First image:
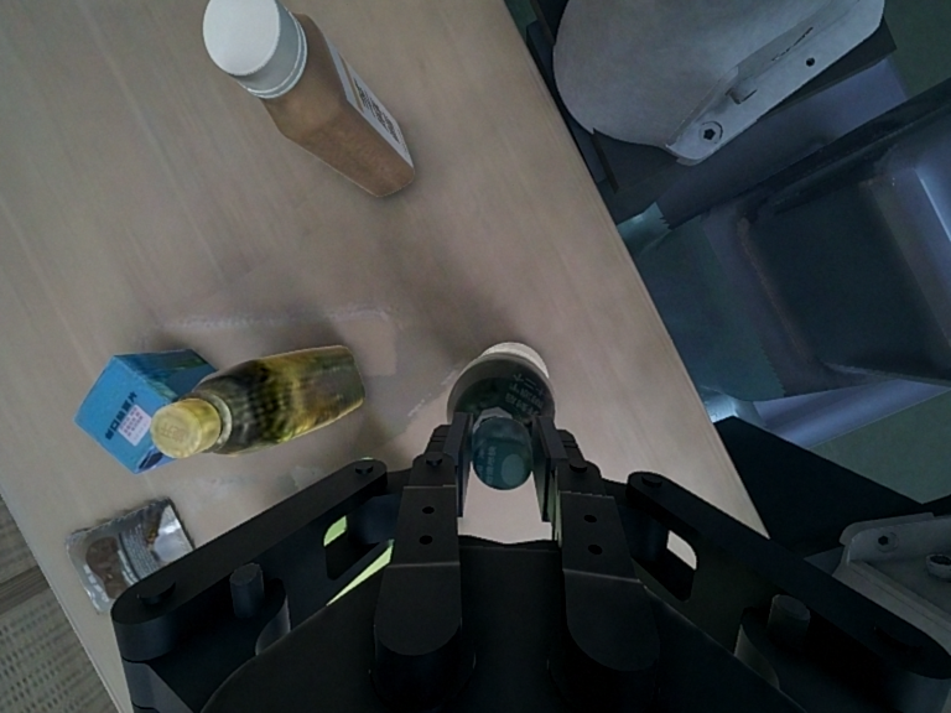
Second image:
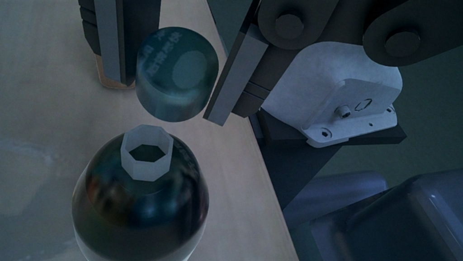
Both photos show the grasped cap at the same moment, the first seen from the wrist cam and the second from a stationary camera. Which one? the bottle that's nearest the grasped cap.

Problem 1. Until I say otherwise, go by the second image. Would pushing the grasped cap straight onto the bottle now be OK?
Not yet. Tilt the grasped cap's rear end 15° away from the camera, pivoting on its leading end. Shift the grasped cap 7.0 mm left and 2.3 mm toward the camera. Then guide it straight on.

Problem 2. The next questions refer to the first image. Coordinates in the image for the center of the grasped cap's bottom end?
(501,443)

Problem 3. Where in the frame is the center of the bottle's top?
(493,433)

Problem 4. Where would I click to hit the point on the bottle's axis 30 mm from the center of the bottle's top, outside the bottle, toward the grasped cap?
(486,454)

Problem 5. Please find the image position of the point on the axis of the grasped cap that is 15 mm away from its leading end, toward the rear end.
(502,465)

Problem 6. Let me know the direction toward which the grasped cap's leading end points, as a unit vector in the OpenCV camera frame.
[0.04, -0.33, 0.94]

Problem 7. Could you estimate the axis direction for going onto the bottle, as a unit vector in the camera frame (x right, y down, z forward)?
[0.13, -0.09, 0.99]

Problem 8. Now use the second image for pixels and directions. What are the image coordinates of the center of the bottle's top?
(148,143)

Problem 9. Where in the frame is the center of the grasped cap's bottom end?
(174,88)

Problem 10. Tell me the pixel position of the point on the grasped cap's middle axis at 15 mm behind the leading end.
(179,60)

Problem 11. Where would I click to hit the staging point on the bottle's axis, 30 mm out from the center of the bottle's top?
(150,86)

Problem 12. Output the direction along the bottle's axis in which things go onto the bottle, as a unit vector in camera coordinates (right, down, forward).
[-0.25, 0.61, 0.75]

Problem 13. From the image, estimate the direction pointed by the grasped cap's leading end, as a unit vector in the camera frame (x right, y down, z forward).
[-0.27, 0.39, 0.88]

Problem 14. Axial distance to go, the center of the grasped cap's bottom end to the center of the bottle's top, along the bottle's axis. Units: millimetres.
28.1 mm

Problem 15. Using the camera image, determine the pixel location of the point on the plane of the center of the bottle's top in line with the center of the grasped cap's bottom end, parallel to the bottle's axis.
(167,140)

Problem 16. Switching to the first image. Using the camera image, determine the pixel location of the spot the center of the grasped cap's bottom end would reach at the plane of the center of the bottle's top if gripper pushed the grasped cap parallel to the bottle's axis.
(505,424)

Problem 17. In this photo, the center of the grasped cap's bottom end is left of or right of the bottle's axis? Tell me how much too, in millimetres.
Right, 4.7 mm

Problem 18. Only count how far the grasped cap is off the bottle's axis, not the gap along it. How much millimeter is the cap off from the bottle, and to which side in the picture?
4.7 mm to the right
